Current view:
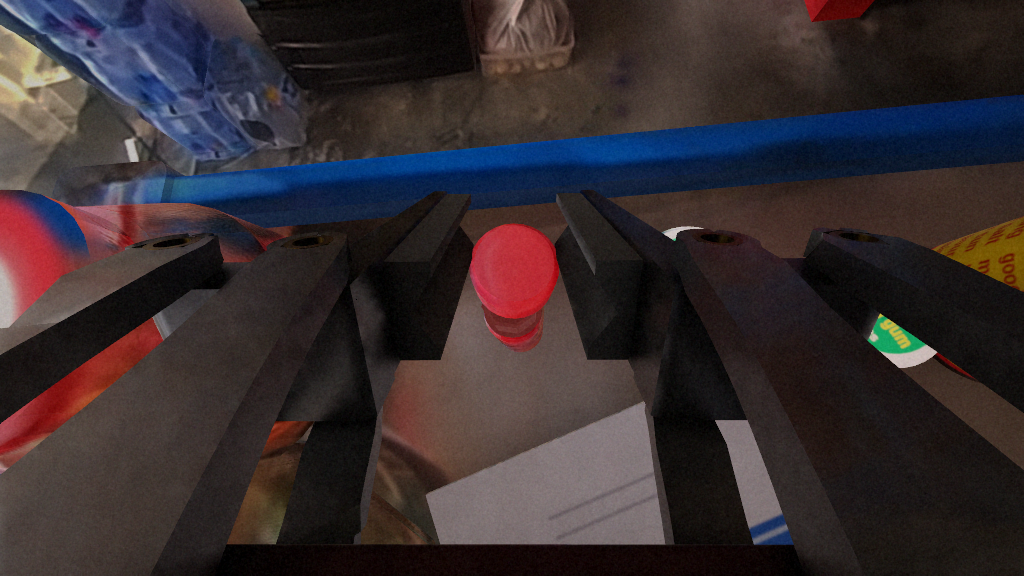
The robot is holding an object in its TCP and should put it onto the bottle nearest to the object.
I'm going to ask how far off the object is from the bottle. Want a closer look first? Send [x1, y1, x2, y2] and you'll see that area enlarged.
[450, 210, 600, 360]
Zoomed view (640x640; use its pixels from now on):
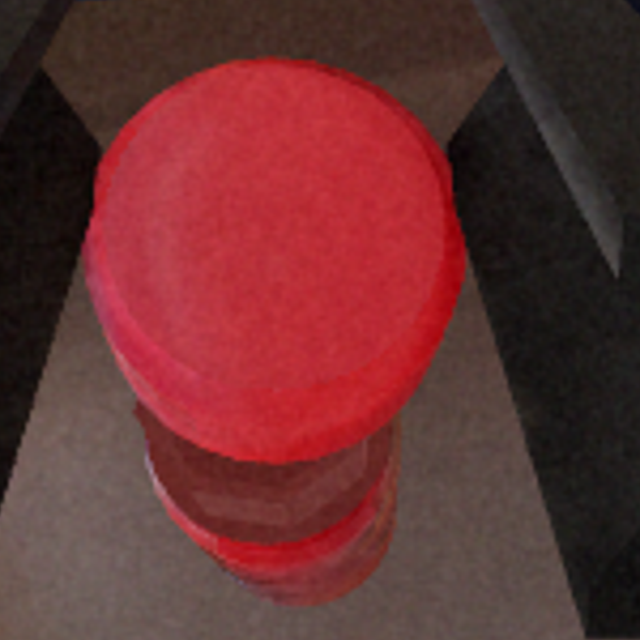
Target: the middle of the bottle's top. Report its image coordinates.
(254, 383)
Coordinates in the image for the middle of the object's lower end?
(274, 295)
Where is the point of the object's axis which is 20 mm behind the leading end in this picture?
(274, 220)
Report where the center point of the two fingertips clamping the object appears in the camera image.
(272, 59)
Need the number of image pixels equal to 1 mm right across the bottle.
10.4
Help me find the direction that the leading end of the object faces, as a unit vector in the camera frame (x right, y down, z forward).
[0.01, 0.25, 0.97]
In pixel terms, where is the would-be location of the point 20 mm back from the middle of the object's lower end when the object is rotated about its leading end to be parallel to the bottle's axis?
(256, 221)
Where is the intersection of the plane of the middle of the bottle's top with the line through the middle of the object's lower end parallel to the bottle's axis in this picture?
(286, 346)
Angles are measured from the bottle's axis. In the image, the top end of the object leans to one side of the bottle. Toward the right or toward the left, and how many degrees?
Toward the right, 4°
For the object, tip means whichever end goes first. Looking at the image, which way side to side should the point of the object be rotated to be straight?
Right
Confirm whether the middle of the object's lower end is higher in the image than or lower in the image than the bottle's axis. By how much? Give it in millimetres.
Higher, 3.7 mm
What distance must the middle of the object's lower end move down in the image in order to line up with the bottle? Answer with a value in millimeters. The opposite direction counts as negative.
+3.7
